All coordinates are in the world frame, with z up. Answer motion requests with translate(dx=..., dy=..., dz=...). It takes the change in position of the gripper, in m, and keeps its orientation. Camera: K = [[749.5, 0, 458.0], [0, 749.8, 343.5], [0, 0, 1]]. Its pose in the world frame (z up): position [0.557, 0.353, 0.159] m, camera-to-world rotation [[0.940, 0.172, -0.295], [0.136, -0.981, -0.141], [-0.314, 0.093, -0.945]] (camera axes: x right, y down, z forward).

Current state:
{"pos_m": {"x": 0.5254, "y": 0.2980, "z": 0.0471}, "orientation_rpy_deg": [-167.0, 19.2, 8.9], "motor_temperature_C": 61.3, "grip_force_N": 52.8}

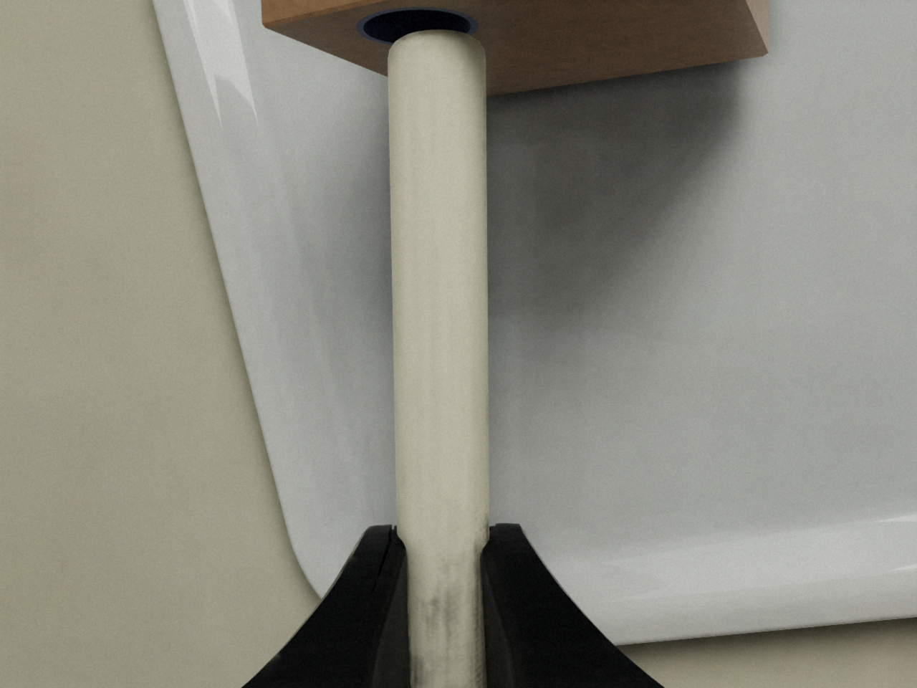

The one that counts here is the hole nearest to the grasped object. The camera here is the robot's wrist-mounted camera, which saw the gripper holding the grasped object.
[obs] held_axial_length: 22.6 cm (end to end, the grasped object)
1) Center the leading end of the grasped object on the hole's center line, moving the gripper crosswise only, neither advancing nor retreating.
translate(dx=-0.0038, dy=-0.0006, dz=-0.0023)
